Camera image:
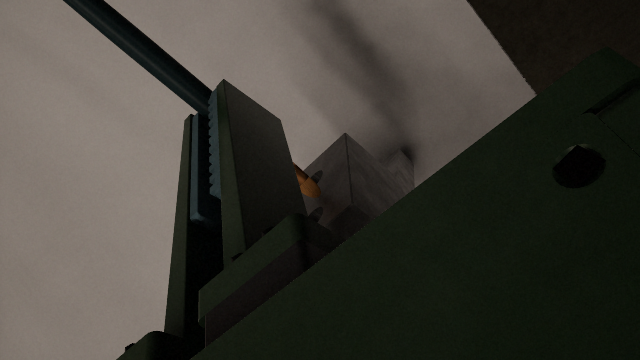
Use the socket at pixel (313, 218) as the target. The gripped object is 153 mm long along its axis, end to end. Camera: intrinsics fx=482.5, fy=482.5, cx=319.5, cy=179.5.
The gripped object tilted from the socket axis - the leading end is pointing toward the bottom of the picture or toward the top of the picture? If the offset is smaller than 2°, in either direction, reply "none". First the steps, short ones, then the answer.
Leading end at [319, 196]
50 mm back along its center line: [206, 102]
If it were straight, that would be at [203, 105]
The difference has a component of 4.1 px toward the top of the picture
At about 3.21 px/mm, that's 4.1 / 3.21 = 1.3 mm
Its tail end leans asin(1.3 / 50) = 1° that way, so its leading end points toward the bottom of the picture
Answer: none

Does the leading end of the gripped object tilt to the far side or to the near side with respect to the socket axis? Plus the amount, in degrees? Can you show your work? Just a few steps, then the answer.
If it were straight, the gripped object would be seen about 67° from end-on
It's seen about 65° from end-on
Its tail end leans 67 - 65 = 2° to the near side, so its leading end points to the far side
Answer: 2° to the far side

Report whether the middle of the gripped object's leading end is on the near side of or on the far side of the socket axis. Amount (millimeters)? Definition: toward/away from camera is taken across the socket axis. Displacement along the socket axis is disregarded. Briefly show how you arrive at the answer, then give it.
Leading end at [319, 196], socket at [313, 218]
Gap along the axis ≈ 0.3 mm
Pushed straight in, it lands at [319, 196]
Its miss has a component of 7.9 px to the far side
Scale that way ≈ 1.16 px/mm
Offset = 7.9 / 1.16 = 6.8 mm
Answer: 6.8 mm to the far side

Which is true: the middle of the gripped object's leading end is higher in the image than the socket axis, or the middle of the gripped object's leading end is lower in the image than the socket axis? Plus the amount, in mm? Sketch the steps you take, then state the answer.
Leading end at [319, 196], socket at [313, 218]
Gap along the axis ≈ 0.3 mm
Pushed straight in, it lands at [319, 196]
Its miss has a component of 20.9 px toward the top of the picture
Scale that way ≈ 2.91 px/mm
Offset = 20.9 / 2.91 = 7.2 mm
Answer: 7.2 mm higher

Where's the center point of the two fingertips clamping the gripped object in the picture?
[233, 122]

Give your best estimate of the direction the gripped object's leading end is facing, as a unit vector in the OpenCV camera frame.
[0.70, 0.60, 0.40]

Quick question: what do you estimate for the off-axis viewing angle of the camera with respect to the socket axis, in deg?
66
